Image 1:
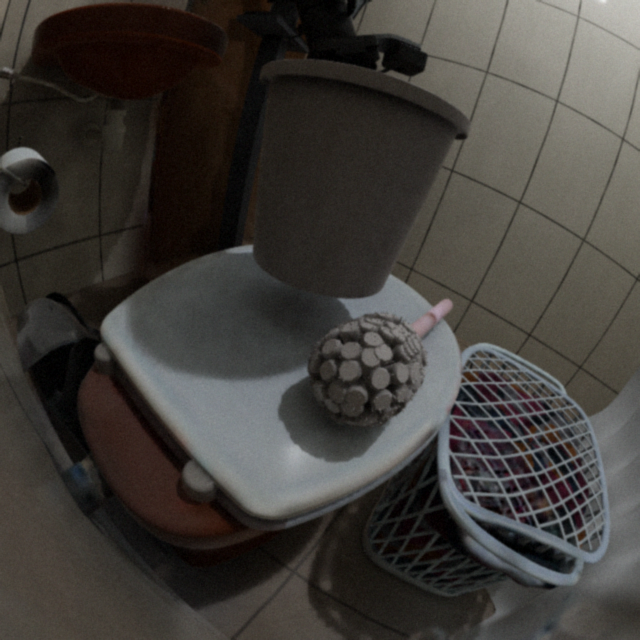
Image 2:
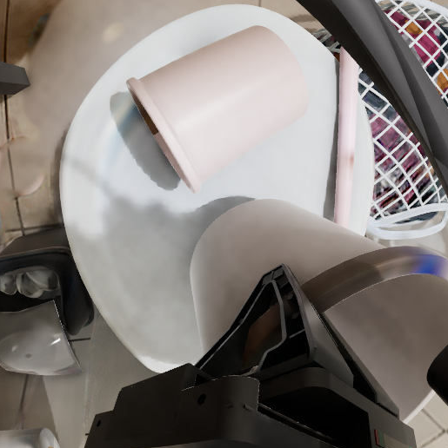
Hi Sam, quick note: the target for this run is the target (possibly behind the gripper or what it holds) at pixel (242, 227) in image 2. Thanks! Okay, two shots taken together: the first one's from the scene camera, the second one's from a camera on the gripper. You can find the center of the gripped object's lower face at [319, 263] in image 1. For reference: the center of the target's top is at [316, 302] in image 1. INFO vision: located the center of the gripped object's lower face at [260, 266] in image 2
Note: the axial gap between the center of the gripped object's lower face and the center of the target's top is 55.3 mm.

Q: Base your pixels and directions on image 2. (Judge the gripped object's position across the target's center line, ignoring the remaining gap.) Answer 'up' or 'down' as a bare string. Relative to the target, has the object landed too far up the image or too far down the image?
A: down
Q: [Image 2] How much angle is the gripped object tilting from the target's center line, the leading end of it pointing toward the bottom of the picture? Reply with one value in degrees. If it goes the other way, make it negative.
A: -1
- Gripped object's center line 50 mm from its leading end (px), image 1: [332, 216]
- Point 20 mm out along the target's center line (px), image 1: [320, 287]
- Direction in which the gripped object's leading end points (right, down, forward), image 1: [-0.24, 0.81, 0.53]
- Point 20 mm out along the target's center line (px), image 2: [248, 233]
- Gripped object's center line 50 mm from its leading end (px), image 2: [281, 293]
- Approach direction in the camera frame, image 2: [-0.38, -0.33, 0.86]
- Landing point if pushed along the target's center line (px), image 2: [242, 244]
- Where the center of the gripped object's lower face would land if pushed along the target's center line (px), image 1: [306, 308]
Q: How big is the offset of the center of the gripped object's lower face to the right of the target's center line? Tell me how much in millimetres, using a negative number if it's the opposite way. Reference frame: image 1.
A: -8.7
